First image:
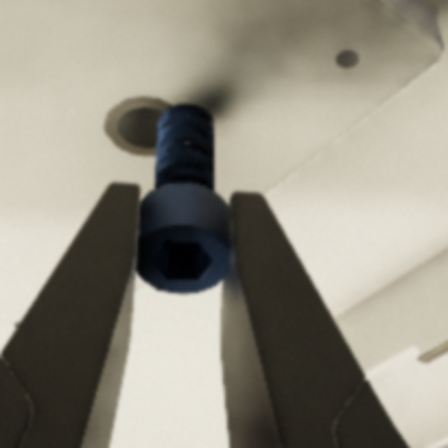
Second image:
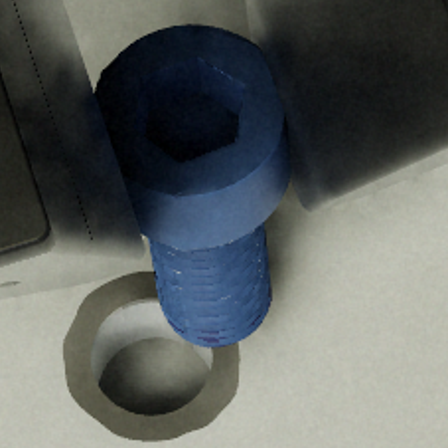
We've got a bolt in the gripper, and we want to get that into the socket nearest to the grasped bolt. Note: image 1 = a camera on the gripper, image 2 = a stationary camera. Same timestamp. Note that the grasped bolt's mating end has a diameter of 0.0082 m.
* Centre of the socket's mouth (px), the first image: (146, 128)
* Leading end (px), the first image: (185, 123)
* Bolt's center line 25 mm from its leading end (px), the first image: (182, 243)
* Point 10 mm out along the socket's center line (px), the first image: (142, 178)
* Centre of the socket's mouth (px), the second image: (151, 356)
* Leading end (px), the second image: (215, 295)
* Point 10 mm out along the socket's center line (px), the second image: (146, 315)
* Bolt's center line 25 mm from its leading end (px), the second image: (192, 131)
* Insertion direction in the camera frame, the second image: [0.03, 0.26, 0.96]
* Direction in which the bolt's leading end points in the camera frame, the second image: [0.07, 0.39, 0.92]
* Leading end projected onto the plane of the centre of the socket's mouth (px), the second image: (215, 299)
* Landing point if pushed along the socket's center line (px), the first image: (186, 118)

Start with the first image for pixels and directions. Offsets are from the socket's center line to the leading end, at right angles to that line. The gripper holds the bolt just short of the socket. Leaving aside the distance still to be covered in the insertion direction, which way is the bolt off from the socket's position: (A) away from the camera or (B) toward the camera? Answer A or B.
B

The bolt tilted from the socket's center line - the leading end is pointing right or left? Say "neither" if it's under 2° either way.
neither

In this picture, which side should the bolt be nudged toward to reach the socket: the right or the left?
It should be nudged toward the left.

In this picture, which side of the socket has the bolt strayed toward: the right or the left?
It has strayed toward the right.

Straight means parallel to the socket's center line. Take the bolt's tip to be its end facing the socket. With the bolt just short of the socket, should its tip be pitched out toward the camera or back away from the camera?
Out toward the camera

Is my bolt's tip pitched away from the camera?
Yes.

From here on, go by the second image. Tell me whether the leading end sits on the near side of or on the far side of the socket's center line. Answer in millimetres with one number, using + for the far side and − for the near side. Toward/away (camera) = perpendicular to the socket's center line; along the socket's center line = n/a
4
